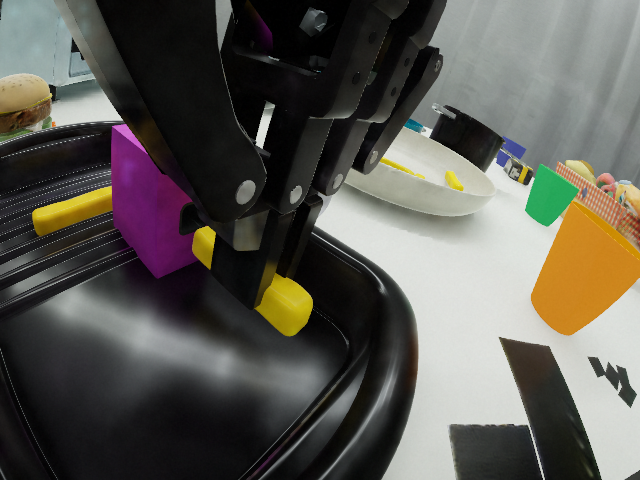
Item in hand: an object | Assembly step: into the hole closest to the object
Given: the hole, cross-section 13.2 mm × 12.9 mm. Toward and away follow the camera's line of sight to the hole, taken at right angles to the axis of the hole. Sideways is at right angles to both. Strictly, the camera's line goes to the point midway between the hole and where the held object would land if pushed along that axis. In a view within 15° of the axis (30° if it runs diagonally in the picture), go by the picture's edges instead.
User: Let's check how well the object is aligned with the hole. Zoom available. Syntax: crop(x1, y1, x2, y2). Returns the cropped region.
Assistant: crop(130, 180, 230, 280)
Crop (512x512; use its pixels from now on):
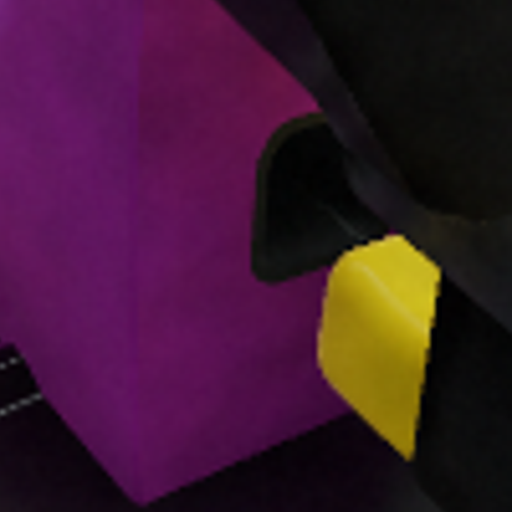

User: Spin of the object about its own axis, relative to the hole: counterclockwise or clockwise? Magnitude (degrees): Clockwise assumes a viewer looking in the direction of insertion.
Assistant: clockwise, 2.0 degrees

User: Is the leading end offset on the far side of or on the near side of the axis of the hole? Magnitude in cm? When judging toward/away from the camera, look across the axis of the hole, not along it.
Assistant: near side, 0.1 cm

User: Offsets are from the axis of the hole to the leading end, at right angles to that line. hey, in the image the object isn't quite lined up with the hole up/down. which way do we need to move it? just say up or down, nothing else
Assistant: up

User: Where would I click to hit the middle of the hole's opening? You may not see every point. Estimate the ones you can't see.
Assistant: [329, 189]

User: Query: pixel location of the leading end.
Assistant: [362, 285]

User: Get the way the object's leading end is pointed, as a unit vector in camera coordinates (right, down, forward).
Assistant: [-0.79, -0.51, 0.34]

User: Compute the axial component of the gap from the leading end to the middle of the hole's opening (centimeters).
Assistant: 1.0 cm

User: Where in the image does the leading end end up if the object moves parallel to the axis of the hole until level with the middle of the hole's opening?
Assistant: [291, 223]
